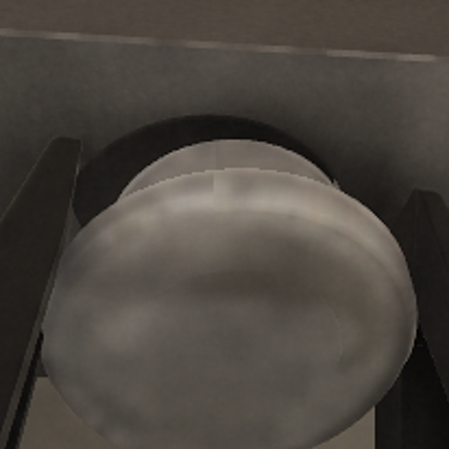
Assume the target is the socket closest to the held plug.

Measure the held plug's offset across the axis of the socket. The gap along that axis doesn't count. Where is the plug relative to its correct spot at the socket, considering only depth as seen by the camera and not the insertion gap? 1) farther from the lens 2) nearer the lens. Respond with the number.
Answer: 2
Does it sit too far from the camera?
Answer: No.
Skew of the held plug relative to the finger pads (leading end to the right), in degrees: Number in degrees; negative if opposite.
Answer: -1
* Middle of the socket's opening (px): [204, 234]
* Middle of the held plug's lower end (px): [229, 236]
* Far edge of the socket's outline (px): [208, 339]
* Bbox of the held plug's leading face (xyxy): [105, 137, 348, 325]
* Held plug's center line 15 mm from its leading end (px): [232, 328]
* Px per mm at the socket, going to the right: 7.7
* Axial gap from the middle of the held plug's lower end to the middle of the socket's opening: 4.1 mm
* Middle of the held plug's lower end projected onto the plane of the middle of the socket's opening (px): [228, 215]
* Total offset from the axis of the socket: 4.2 mm
